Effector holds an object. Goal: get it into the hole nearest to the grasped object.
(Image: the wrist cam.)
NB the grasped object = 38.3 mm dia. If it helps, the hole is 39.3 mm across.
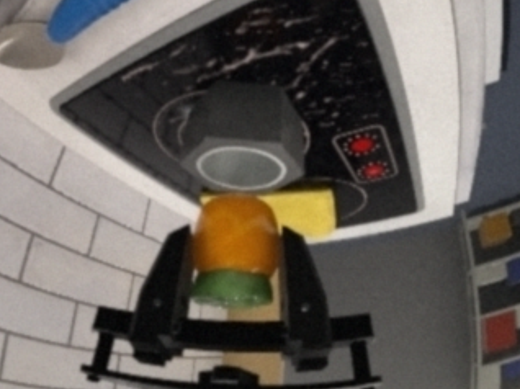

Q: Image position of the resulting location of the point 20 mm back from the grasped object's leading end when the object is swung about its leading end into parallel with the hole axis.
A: (234, 247)
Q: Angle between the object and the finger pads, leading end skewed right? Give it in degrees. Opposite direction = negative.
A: 1
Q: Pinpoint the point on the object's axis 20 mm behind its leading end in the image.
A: (236, 246)
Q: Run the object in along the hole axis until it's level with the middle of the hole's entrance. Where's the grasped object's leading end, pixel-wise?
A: (241, 173)
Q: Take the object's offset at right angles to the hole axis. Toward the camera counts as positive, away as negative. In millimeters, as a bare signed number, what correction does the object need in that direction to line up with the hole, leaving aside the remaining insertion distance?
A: 2.9
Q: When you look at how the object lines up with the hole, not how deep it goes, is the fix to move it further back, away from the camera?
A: No
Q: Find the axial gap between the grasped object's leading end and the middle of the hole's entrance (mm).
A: 17.9
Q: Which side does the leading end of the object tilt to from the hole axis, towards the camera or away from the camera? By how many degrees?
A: 5 degrees away
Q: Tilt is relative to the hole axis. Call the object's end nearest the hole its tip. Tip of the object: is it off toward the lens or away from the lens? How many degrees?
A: Away from the lens, 5°
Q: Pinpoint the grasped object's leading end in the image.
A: (238, 206)
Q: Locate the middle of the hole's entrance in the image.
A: (241, 170)
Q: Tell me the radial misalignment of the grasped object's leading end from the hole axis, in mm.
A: 2.9
